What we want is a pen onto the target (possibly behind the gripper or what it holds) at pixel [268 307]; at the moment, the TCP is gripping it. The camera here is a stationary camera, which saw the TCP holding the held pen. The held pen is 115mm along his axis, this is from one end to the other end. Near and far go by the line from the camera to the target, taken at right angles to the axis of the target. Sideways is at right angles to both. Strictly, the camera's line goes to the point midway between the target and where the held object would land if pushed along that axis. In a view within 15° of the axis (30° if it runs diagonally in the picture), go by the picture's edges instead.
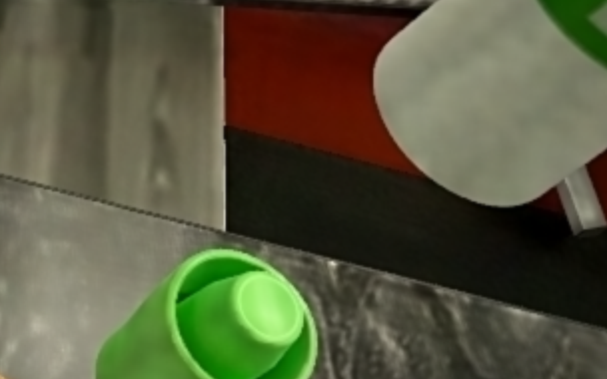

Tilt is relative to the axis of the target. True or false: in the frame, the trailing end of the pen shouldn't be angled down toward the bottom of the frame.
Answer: False

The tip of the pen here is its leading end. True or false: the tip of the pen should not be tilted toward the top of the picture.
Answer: False

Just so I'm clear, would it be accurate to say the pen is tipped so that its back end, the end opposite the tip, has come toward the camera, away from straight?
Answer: No

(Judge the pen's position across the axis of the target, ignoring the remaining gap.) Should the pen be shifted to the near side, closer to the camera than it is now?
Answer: Yes

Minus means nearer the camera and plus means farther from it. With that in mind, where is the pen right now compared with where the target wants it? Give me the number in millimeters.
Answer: +3.8 mm

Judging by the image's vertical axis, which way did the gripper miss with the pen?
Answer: Up
